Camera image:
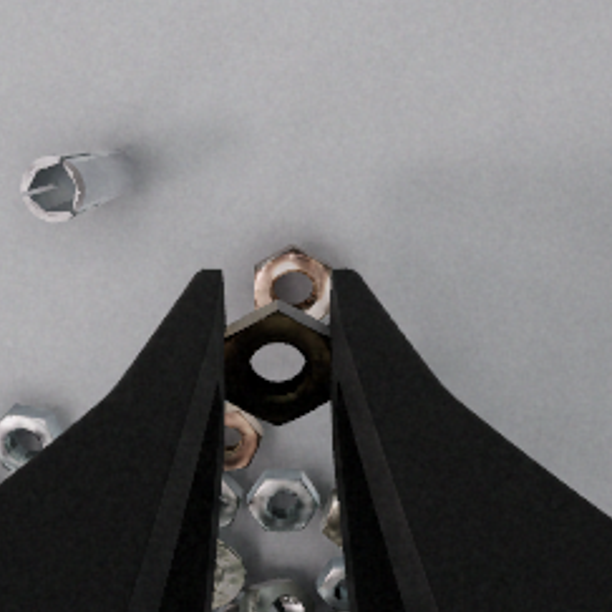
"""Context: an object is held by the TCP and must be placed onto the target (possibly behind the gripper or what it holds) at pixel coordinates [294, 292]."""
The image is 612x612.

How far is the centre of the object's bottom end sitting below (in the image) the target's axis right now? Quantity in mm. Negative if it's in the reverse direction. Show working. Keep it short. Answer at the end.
Leading end at [277, 355], target at [294, 292]
Gap along the axis ≈ 51.3 mm
Pushed straight on, it lands at [277, 284]
Its miss has a component of 8.1 px up in the image
Scale that way ≈ 4.76 px/mm
Offset = 8.1 / 4.76 = 1.7 mm
So: -1.7

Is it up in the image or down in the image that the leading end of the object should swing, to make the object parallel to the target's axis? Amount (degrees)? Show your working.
Leading end at [277, 355]
10 mm back along its center line: [278, 378]
If it were straight, that would be at [277, 376]
The difference has a component of 1.9 px down in the image
At about 7.14 px/mm, that's 1.9 / 7.14 = 0.3 mm
Its back end leans asin(0.3 / 10) = 2° that way, so its leading end points up in the image
So: down, 2°

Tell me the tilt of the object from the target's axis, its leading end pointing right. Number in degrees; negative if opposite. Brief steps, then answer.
Leading end at [277, 355]
10 mm back along its center line: [278, 378]
If it were straight, that would be at [277, 376]
The difference has a component of 0.1 px right
At about 7.92 px/mm, that's 0.1 / 7.92 = 0.0 mm
Its back end leans asin(0.0 / 10) = 0° that way
So: 0

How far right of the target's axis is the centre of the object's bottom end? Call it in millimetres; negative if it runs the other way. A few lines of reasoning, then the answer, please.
Leading end at [277, 355], target at [294, 292]
Gap along the axis ≈ 51.3 mm
Pushed straight on, it lands at [277, 284]
Its miss has a component of 17.3 px left
Scale that way ≈ 5.04 px/mm
Offset = 17.3 / 5.04 = 3.4 mm
So: -3.4
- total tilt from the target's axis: 1°
